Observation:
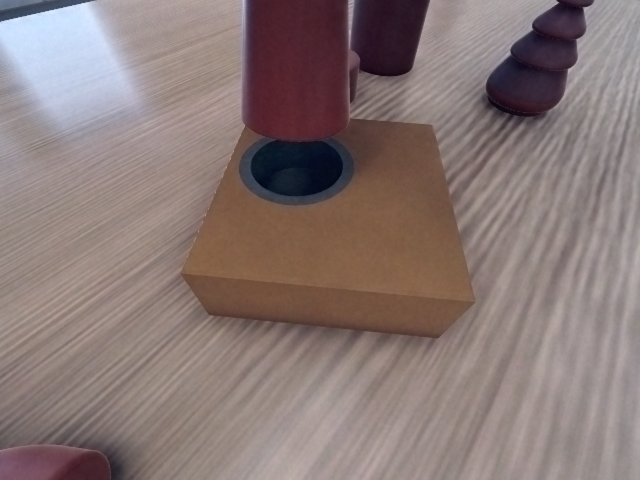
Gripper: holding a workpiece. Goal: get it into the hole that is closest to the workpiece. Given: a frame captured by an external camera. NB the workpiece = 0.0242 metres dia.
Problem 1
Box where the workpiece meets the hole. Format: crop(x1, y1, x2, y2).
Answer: crop(130, 0, 510, 380)
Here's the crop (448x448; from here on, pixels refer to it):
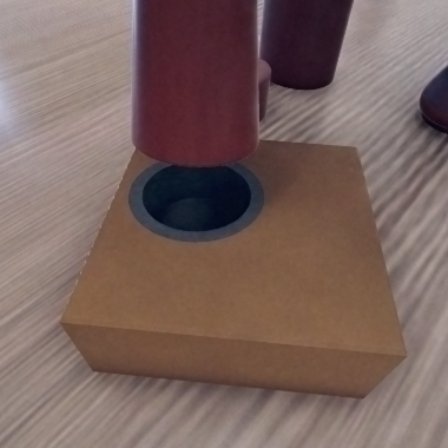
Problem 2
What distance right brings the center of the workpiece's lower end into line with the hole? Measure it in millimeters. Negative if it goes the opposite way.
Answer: -0.2
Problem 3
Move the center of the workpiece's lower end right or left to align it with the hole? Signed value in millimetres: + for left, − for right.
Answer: 0.2
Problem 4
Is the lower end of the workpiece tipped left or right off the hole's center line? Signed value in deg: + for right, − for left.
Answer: -2
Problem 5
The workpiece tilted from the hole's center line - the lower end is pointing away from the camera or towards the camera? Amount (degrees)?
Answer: 7° towards
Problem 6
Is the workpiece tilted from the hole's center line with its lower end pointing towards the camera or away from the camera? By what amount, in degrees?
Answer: 7° towards
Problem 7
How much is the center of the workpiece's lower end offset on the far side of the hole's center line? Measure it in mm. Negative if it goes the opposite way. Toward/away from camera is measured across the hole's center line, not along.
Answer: -3.8
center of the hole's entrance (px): (197, 193)
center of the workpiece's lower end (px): (195, 137)
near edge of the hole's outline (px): (198, 231)
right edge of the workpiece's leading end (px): (258, 139)
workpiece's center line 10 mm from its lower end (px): (195, 79)
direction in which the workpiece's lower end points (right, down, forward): [-0.06, 0.70, 0.71]
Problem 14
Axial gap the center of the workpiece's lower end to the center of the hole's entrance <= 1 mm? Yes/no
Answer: no
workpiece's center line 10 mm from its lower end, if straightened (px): (193, 82)
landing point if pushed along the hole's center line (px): (198, 203)
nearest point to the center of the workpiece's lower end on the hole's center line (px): (194, 127)
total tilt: 8°
